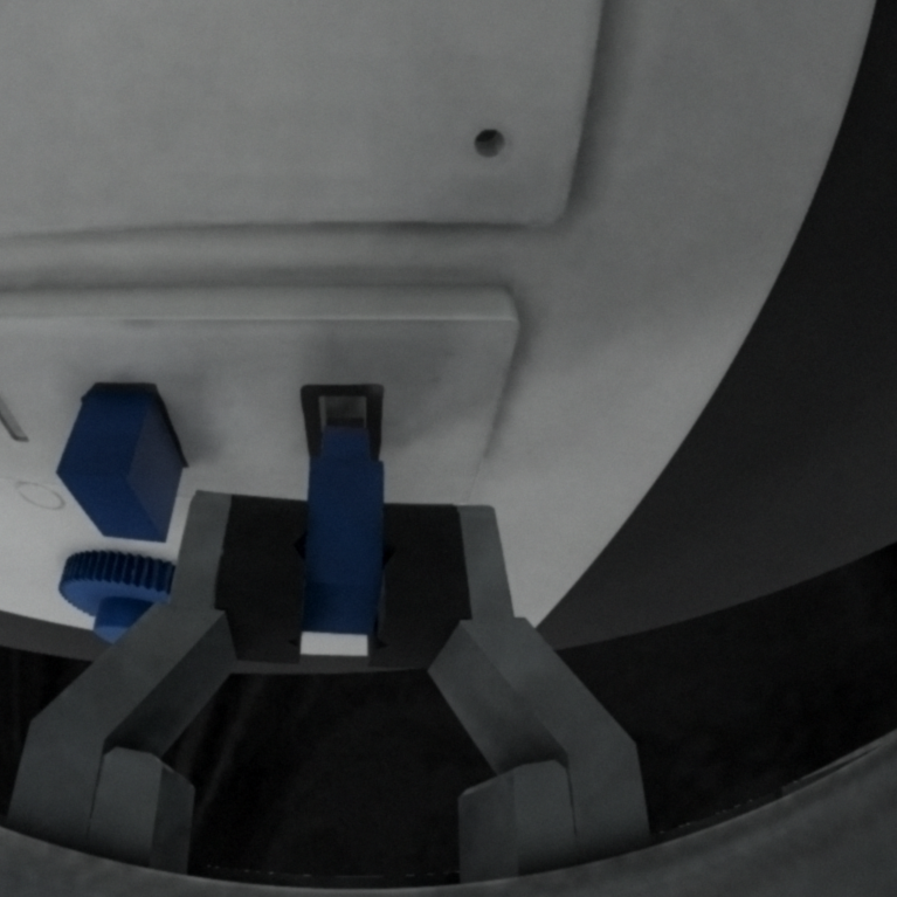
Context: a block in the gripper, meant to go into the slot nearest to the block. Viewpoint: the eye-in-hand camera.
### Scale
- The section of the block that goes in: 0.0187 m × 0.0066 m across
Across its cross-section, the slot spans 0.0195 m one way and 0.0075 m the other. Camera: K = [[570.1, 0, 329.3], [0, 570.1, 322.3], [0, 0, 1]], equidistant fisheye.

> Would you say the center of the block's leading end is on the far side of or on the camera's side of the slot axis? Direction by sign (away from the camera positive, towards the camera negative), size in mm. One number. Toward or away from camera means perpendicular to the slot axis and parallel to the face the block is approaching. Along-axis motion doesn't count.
-0.3

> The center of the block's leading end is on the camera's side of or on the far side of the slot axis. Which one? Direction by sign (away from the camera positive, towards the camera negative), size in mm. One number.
-0.3

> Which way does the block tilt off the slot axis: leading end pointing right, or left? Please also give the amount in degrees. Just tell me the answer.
0.7° left

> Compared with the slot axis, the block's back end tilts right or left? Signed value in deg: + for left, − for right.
-0.7

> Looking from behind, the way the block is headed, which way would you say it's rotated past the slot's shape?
Clockwise.

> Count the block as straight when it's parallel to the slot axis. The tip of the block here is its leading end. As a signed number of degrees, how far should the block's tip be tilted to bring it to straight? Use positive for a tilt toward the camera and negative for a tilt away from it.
+20.3°

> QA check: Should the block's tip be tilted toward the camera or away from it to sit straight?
The tip should be tilted 20.3° toward the camera.

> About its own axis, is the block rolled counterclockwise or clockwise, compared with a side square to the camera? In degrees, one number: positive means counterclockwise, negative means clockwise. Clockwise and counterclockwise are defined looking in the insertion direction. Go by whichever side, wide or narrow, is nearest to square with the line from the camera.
-4.2
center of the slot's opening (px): (343, 433)
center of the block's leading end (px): (340, 476)
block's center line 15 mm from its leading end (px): (340, 544)
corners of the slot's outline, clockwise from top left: (317, 395), (367, 395), (365, 465), (323, 465)
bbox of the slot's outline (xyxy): [317, 395, 367, 465]
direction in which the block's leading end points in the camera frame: [0.02, -0.38, 0.92]
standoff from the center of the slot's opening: 8.6 mm
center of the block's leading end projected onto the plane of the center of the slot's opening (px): (342, 432)
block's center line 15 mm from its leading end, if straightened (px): (338, 565)
